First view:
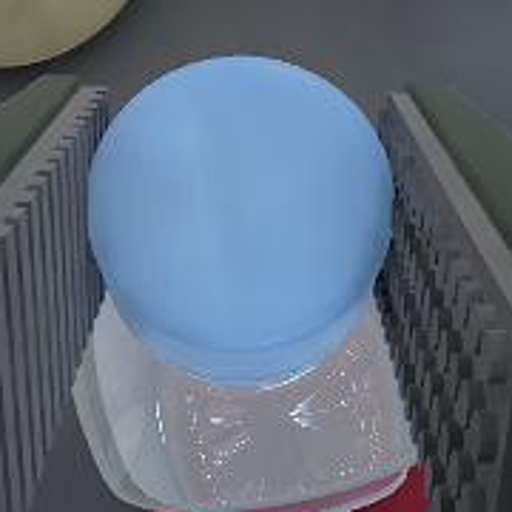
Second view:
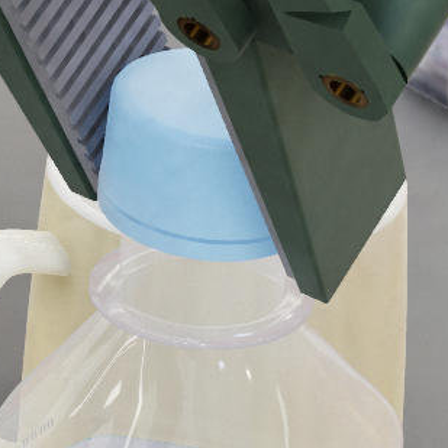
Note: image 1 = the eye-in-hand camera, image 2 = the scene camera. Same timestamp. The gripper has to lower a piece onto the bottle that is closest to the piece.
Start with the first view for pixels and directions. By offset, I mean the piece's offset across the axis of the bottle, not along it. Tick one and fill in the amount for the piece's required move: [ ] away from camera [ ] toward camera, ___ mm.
Away from camera, 1.9 mm
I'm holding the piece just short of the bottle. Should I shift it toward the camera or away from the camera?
I should shift it away from the camera.
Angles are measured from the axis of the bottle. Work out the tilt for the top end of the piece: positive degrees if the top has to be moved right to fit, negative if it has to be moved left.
-4°
